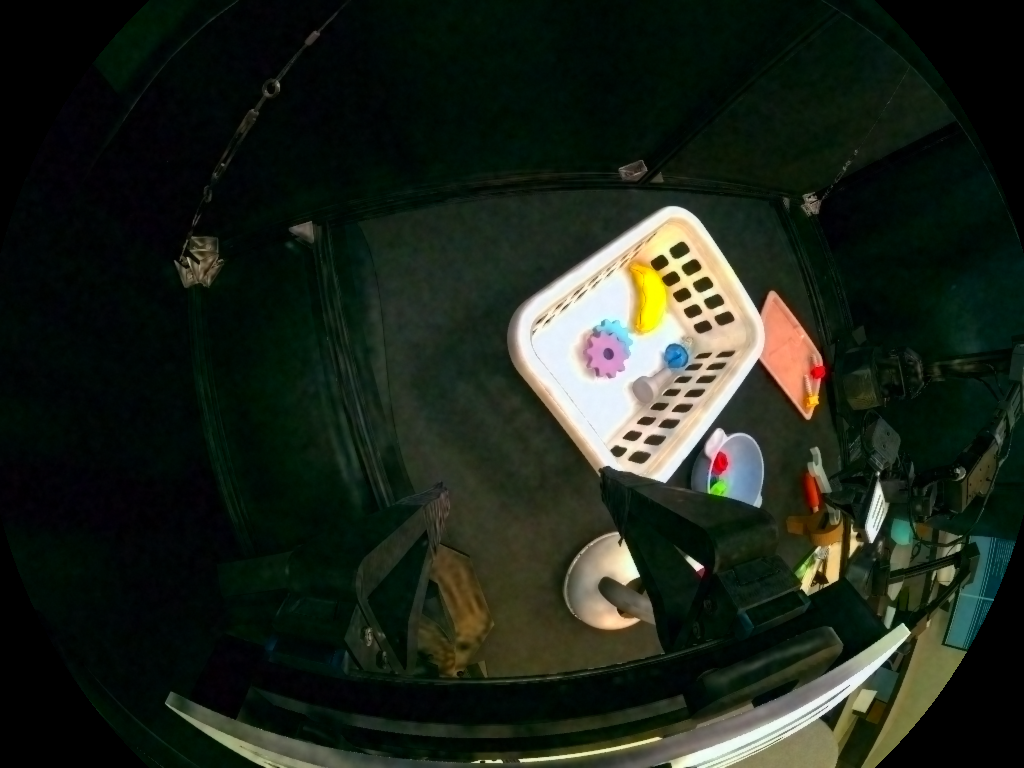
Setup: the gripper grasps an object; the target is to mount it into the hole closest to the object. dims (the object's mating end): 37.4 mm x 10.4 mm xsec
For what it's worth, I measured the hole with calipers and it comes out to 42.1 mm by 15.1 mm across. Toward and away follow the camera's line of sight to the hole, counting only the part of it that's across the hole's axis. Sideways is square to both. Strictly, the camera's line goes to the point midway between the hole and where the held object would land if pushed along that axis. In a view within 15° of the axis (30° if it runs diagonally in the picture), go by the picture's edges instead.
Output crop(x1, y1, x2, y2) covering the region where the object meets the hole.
crop(780, 420, 910, 550)
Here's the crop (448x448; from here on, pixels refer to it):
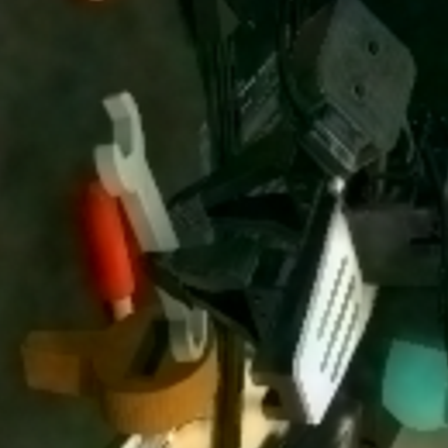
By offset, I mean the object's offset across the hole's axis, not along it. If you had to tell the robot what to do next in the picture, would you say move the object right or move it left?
I'd say move it left.
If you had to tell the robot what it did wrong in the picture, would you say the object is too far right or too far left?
I'd say it's too far right.
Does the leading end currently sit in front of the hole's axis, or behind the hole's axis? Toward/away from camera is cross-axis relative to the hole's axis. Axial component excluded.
in front
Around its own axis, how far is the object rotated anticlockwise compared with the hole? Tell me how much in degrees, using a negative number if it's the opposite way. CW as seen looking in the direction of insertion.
+6
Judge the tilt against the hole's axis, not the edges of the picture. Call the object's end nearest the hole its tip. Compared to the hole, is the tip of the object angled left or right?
Right.
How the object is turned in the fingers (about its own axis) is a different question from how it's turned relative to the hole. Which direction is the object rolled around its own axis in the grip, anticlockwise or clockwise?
anticlockwise
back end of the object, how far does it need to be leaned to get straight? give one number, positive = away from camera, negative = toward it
+13°
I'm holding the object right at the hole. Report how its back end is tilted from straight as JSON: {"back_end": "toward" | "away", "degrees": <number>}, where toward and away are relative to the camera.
{"back_end": "toward", "degrees": 13}
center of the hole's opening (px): (153, 346)
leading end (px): (196, 343)
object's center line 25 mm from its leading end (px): (185, 314)
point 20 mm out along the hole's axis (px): (149, 316)
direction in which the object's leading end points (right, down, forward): [0.67, 0.74, 0.07]
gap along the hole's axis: 7.1 mm
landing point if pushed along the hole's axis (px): (197, 354)
